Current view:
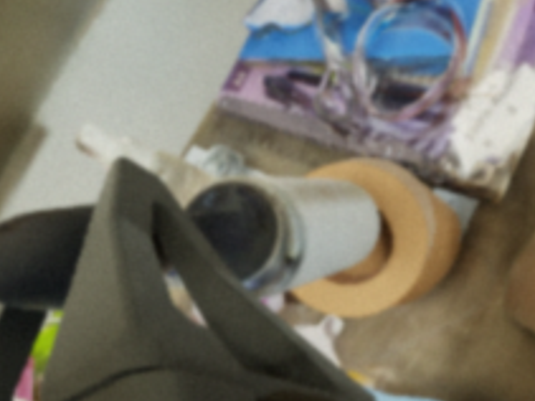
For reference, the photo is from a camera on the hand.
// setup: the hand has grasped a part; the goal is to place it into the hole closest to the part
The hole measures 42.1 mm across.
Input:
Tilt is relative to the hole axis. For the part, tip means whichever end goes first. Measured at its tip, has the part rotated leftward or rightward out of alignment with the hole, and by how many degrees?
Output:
Rightward, 4°

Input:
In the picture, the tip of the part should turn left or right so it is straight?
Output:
left

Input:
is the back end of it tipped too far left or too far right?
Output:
left

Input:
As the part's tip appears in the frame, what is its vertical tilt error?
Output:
Tip tilted down

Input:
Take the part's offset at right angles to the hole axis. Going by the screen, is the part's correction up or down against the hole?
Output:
The correction is down on the screen.

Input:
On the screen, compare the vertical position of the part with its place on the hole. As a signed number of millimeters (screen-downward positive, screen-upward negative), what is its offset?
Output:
-9.3 mm

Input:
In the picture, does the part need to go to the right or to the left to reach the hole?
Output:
It needs to go to the right.

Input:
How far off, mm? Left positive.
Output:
3.8 mm

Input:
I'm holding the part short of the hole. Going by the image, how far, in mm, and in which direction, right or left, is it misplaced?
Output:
3.8 mm, left
